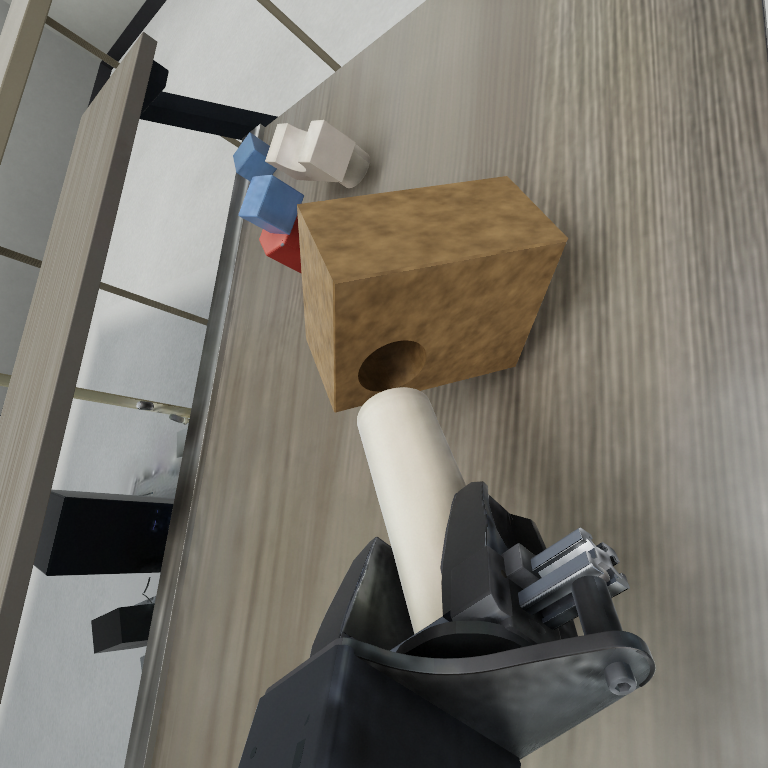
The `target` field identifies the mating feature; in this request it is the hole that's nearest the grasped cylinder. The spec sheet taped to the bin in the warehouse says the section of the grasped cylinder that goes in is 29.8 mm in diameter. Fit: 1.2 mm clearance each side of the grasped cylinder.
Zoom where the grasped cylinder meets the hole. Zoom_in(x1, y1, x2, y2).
zoom_in(230, 280, 600, 650)
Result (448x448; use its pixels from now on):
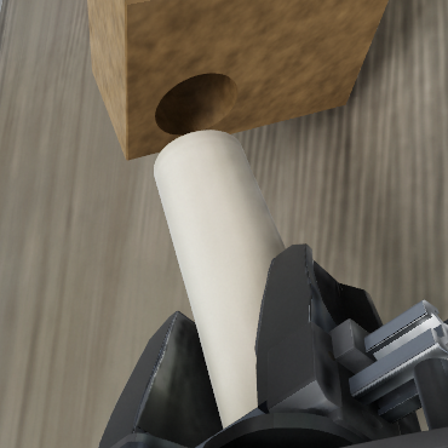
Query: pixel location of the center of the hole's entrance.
(197, 105)
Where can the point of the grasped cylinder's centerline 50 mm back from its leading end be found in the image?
(246, 298)
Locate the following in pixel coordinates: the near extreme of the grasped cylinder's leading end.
(184, 132)
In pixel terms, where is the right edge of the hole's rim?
(237, 85)
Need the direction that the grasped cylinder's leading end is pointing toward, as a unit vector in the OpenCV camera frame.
[-0.24, -0.68, 0.69]
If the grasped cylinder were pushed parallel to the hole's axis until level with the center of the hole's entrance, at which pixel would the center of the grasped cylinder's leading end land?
(168, 98)
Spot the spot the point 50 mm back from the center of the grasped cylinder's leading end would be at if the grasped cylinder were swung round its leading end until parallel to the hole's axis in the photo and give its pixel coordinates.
(264, 302)
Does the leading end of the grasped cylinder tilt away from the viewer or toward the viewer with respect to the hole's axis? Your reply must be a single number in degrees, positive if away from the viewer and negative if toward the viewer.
8.7
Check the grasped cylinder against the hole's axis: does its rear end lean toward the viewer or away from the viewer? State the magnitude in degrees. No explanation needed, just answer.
toward, 8.7 deg
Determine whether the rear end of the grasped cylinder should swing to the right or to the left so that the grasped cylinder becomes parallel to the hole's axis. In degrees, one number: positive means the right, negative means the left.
4.4
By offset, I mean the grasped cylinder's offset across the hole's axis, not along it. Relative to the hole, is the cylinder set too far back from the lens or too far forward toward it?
Too far forward toward the lens, 11.0 mm.
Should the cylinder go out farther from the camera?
Yes
